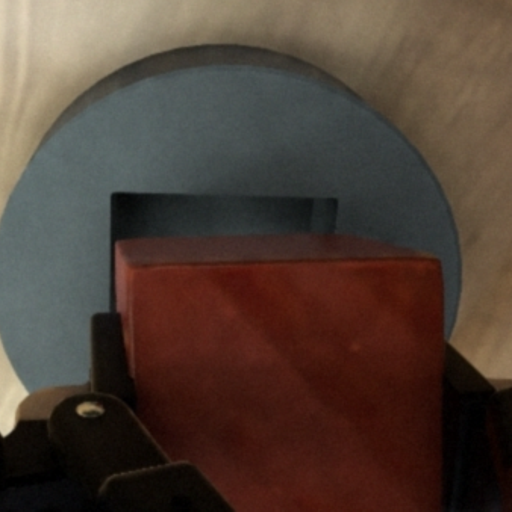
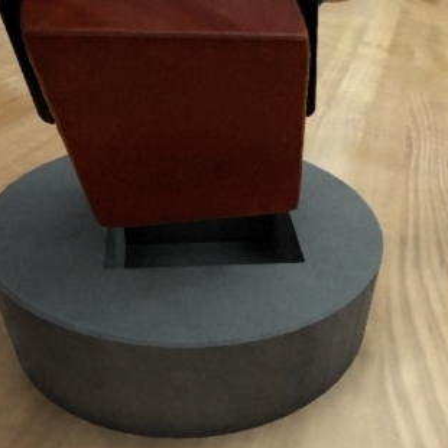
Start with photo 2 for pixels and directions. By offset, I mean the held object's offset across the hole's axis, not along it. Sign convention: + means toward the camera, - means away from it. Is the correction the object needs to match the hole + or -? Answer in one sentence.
The correction is +.
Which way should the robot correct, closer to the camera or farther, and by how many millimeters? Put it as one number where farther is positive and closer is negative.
-4.4 mm
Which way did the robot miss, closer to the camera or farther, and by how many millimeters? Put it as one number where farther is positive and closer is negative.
+4.4 mm
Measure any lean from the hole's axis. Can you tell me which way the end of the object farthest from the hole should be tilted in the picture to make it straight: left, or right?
Right
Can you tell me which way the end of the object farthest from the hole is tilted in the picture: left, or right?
Left
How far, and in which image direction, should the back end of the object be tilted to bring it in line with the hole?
4° to the right
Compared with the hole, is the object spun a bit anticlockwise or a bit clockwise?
anticlockwise
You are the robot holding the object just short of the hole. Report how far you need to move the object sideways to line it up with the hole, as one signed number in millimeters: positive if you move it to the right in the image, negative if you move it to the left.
+2.2 mm
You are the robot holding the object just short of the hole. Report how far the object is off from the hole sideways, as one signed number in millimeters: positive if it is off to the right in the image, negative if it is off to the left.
-2.2 mm
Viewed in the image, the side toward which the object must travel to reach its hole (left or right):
Right
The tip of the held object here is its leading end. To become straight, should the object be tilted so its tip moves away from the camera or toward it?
It should be tilted so its tip moves toward the camera.
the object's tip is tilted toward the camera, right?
no
